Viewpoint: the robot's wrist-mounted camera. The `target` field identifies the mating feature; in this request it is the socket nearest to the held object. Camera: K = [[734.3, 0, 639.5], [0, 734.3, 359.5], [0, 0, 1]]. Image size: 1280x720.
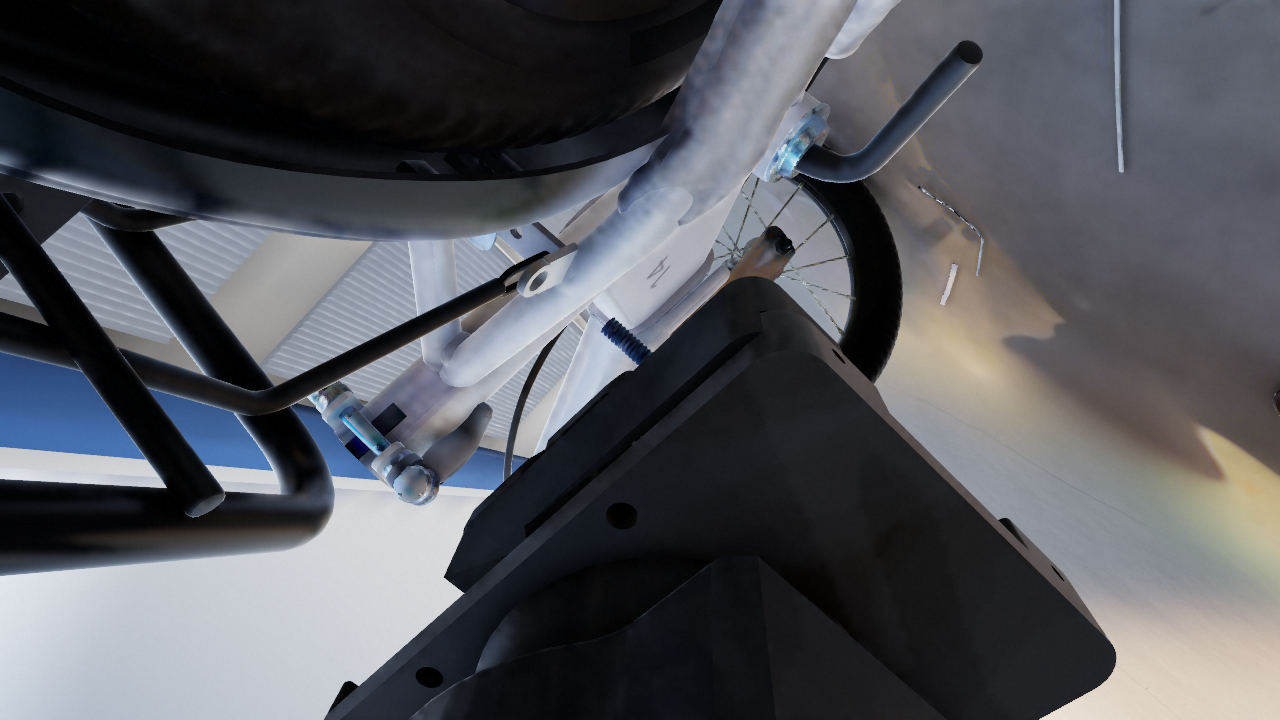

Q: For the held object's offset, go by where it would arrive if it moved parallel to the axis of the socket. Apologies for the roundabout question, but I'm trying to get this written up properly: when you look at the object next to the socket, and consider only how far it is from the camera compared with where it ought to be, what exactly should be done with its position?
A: Move it farther from the camera
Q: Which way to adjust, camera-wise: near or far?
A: Far.
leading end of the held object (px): (607, 325)
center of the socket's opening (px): (538, 281)
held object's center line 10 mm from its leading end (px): (634, 349)
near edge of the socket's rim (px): (535, 278)
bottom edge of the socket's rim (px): (530, 290)
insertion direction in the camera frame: [-0.72, -0.66, 0.20]
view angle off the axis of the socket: 68°
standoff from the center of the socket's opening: 25.8 mm
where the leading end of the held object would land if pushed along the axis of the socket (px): (541, 264)
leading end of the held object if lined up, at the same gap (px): (602, 340)
